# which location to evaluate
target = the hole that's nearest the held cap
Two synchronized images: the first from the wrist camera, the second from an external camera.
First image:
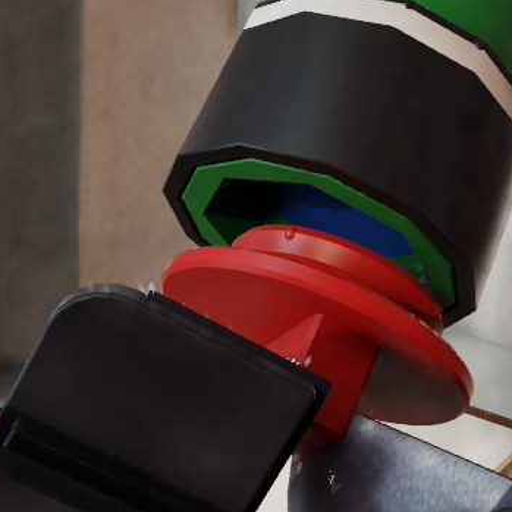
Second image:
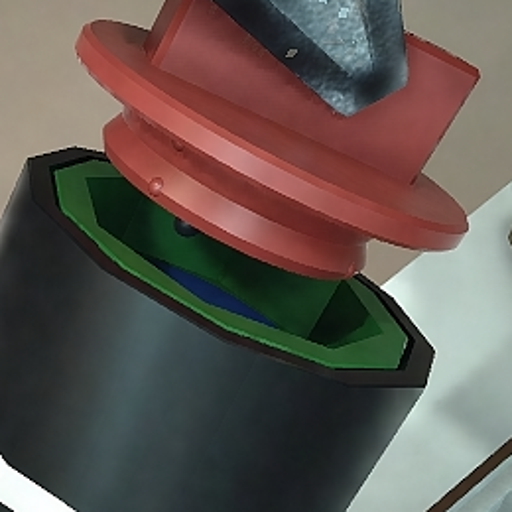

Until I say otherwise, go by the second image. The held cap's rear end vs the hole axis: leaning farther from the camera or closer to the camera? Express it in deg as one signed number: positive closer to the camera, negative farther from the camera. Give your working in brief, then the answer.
If it were straight, the held cap would be seen about 76° from end-on
It's seen about 76° from end-on
Its rear end leans 76 - 76 = 0°
Answer: 0
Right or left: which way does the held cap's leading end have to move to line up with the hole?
Right
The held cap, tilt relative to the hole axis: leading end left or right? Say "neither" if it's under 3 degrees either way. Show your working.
Leading end at [228, 202]
10 mm back along its center line: [262, 140]
If it were straight, that would be at [261, 139]
The difference has a component of 2.0 px right
At about 7.33 px/mm, that's 2.0 / 7.33 = 0.3 mm
Its rear end leans asin(0.3 / 10) = 2° that way, so its leading end points left
Answer: neither
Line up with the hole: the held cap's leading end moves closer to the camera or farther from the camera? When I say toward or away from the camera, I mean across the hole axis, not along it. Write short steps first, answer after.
The second image: leading end at [228, 202], hole at [232, 253]
The first image: leading end at [338, 285], hole at [315, 250]
Let g be the gap along the axis, d the offset away from the second image's camera, and s the offset to the right in the second image
s ≈ -3.8 mm
In the second image it looks 6.1 mm out along the axis: 0.96 g + 0.29 d = 6.1
In the first image it looks 6.3 mm across the axis (right is positive): 0.86 d - 0.51 s = 6.3
Solving: g = 4.8 mm, d = 5.1 mm
Answer: Closer
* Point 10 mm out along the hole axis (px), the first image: [295, 296]
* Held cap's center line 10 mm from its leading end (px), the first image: [317, 333]
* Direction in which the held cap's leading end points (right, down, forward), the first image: [0.37, -0.85, 0.37]
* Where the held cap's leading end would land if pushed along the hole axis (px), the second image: [212, 232]
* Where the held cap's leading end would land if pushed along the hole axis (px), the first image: [347, 262]
